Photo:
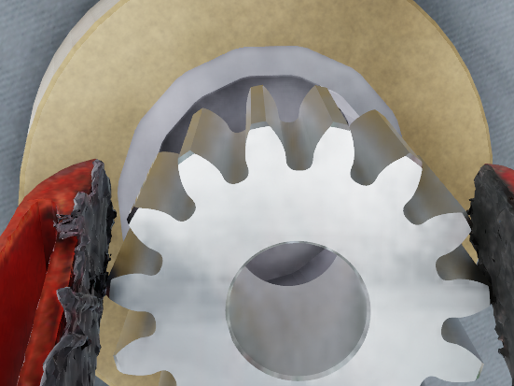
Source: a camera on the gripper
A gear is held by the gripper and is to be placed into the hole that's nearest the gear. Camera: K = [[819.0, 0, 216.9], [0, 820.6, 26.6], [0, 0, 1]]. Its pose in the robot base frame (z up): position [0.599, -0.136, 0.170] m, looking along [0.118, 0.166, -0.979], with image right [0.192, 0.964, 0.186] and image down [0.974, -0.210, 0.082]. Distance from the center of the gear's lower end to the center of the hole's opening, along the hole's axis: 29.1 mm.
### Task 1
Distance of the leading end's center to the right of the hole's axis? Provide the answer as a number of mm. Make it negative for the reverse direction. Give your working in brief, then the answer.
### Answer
Leading end at (287, 232), hole at (269, 195)
Gap along the axis ≈ 29.1 mm
Pushed straight in, it lands at (242, 178)
Its miss has a component of 27.3 px left
Scale that way ≈ 5.55 px/mm
Offset = 27.3 / 5.55 = 4.9 mm
Final answer: -4.9

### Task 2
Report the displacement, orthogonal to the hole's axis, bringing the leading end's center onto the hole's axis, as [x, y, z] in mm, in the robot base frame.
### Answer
[4.2, 4.2, 0.0]

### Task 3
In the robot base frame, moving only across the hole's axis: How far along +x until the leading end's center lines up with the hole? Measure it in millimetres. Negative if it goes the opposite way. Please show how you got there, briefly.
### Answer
Move right ≈ 4.9 mm, along [0.20, 0.98, 0.00]
Move toward the bottom of the picture ≈ 3.3 mm, along [0.98, -0.20, 0.00]
x: 4.9 × 0.2 + 3.3 × 0.98 = 4.2 mm
Final answer: +4.2

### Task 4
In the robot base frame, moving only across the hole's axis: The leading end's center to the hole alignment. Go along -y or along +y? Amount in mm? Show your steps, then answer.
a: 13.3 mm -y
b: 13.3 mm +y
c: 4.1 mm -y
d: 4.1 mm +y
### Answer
Move right ≈ 4.9 mm, along [0.20, 0.98, 0.00]
Move toward the bottom of the picture ≈ 3.3 mm, along [0.98, -0.20, 0.00]
y: 4.9 × 0.98 + 3.3 × -0.2 = 4.1 mm
Final answer: d

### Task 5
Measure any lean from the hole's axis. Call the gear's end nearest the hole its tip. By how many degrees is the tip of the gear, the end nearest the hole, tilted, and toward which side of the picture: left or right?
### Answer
13° to the right

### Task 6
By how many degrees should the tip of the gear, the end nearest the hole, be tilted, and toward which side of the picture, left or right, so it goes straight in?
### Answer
13° to the left

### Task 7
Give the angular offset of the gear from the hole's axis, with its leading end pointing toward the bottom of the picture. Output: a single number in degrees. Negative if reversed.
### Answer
0

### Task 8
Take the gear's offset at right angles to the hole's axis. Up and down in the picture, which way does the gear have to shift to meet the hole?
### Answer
Down

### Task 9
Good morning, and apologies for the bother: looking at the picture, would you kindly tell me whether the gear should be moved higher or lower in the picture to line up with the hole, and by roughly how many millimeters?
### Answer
Lower, by 3.3 mm
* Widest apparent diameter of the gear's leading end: 302 px
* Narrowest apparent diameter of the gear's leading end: 292 px
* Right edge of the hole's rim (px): (385, 188)
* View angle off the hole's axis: 22°
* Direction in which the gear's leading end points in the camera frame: [0.04, -0.09, 1.00]
